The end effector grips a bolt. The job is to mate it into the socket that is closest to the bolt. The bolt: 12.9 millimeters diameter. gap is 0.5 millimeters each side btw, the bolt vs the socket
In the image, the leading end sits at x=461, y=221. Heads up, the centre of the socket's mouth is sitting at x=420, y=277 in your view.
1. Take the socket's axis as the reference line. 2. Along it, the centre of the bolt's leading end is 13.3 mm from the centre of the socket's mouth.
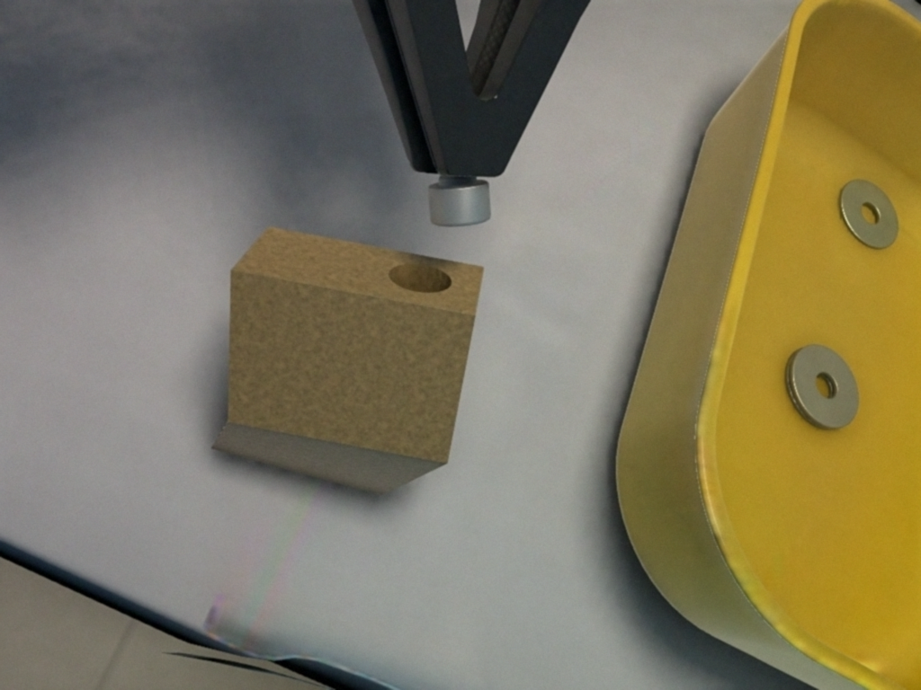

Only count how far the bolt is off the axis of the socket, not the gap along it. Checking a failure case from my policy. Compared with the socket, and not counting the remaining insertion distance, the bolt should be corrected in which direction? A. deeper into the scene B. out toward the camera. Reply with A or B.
B
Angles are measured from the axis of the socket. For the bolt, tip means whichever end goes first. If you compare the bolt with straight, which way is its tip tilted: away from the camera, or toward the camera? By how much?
Toward the camera, 11 degrees
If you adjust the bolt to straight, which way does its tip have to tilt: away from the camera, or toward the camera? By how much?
Away from the camera, 11 degrees
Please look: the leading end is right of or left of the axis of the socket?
Right
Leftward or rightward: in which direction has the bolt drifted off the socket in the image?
Rightward
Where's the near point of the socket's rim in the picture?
x=417, y=291
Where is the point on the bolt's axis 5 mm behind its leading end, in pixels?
x=459, y=197
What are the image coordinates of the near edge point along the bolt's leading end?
x=459, y=227
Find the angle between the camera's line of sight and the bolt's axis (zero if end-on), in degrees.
80 degrees
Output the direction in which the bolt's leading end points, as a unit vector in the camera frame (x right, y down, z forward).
[0.08, 0.94, 0.32]
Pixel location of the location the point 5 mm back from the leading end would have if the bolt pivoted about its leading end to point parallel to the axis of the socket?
x=464, y=199
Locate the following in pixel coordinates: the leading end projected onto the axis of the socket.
x=428, y=220
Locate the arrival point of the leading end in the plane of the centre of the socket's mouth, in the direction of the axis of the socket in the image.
x=451, y=277
